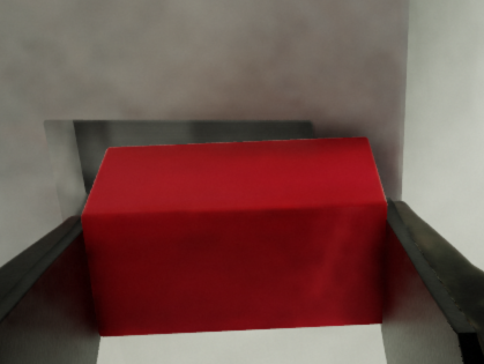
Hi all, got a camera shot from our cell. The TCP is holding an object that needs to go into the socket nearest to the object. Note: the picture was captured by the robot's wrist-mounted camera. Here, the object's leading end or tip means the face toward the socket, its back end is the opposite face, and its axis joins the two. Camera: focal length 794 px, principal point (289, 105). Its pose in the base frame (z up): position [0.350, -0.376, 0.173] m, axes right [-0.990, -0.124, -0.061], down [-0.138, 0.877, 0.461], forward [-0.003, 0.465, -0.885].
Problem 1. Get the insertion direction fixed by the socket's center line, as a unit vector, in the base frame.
[0.00, 0.00, -1.00]
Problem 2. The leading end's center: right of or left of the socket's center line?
right
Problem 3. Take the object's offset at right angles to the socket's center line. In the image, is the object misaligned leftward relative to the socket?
No
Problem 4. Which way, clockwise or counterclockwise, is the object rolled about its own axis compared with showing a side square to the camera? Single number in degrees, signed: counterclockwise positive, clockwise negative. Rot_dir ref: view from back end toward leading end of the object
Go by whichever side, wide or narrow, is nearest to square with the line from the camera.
5
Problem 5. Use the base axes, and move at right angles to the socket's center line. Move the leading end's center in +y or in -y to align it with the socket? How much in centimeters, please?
0.08 cm +y
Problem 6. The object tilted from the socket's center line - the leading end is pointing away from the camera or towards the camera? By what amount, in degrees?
5° away
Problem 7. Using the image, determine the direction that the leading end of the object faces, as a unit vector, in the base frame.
[0.09, 0.08, -0.99]
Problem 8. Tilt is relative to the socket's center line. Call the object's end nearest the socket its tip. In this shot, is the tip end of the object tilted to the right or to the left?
It's tilted to the left.
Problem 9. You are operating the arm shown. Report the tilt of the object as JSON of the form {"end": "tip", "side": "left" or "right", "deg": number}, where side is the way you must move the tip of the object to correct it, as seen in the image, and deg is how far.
{"end": "tip", "side": "right", "deg": 4}
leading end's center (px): (241, 196)
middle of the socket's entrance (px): (182, 180)
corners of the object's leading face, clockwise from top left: (106, 145), (368, 135), (366, 244), (121, 255)
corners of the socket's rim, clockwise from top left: (42, 119), (312, 120), (315, 238), (65, 235)
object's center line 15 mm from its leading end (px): (239, 238)
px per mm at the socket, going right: 5.0
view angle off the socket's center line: 35°
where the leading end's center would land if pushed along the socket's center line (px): (243, 185)
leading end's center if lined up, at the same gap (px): (179, 191)
